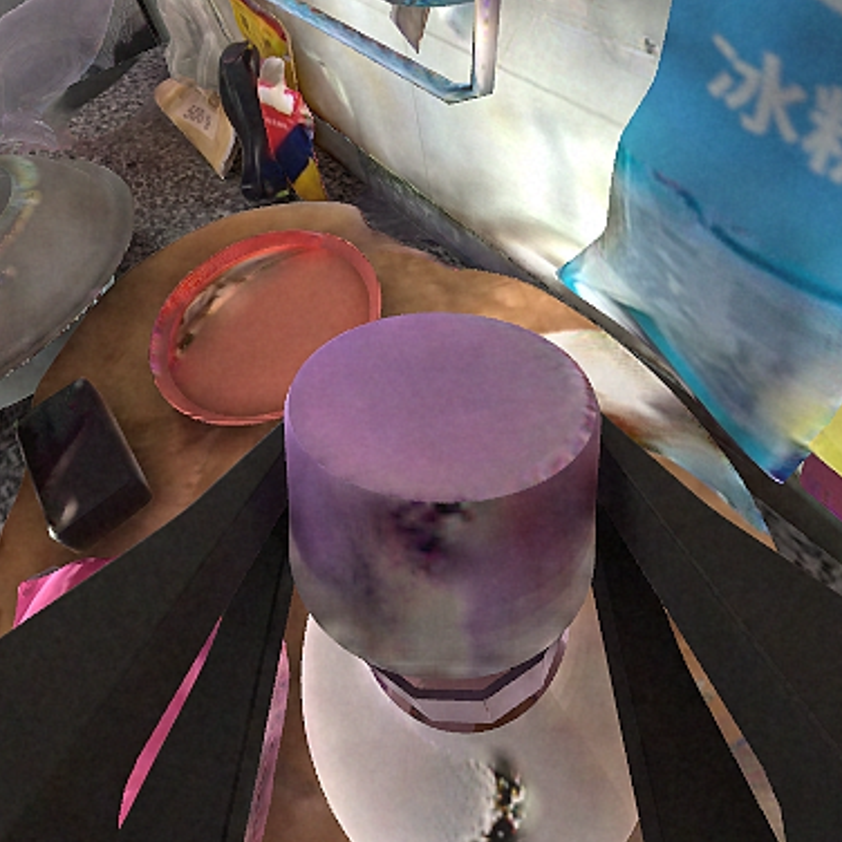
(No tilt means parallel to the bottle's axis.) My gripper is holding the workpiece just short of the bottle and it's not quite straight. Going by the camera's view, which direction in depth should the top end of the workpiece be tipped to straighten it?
Toward the camera
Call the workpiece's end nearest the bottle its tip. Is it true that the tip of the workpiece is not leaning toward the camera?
No
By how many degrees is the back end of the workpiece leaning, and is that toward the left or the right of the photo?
13°, toward the right.
